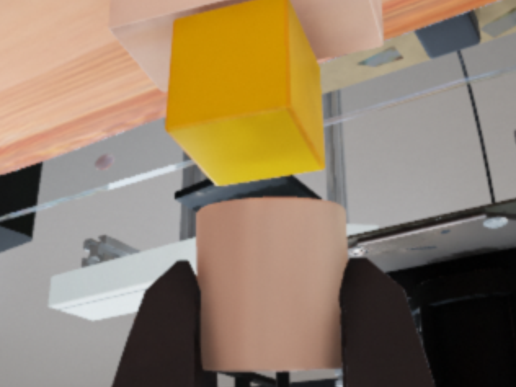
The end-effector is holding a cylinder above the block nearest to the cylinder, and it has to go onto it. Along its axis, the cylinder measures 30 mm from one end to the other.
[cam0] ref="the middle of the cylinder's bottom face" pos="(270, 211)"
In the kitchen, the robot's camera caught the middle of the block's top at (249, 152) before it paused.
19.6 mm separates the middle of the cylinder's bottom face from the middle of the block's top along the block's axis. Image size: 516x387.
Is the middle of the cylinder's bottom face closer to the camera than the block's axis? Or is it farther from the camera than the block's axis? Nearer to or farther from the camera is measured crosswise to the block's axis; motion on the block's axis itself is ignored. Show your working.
Leading end at (270, 211), block at (249, 152)
Gap along the axis ≈ 19.6 mm
Pushed straight on, it lands at (269, 125)
Its miss has a component of 26.6 px closer to the camera
Scale that way ≈ 2.33 px/mm
Offset = 26.6 / 2.33 = 11.4 mm
=> closer
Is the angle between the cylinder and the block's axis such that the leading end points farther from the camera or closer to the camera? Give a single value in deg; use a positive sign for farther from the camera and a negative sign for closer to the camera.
-13
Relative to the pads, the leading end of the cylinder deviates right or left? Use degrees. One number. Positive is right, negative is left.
0
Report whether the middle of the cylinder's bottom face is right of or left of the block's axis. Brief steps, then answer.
Leading end at (270, 211), block at (249, 152)
Gap along the axis ≈ 19.6 mm
Pushed straight on, it lands at (269, 125)
Its miss has a component of 20.6 px right
Scale that way ≈ 4.63 px/mm
Offset = 20.6 / 4.63 = 4.4 mm
=> right
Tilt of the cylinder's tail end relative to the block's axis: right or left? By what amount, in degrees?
right, 1 degree
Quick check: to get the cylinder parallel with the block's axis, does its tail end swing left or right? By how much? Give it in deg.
left, 1 degree
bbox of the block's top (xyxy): [162, 106, 326, 188]
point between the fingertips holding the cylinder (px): (274, 285)
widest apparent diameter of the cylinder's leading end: 150 px
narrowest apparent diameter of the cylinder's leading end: 27 px
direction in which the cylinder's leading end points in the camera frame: [-0.02, -0.99, 0.17]
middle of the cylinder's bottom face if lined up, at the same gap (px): (248, 233)
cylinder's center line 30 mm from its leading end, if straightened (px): (272, 364)
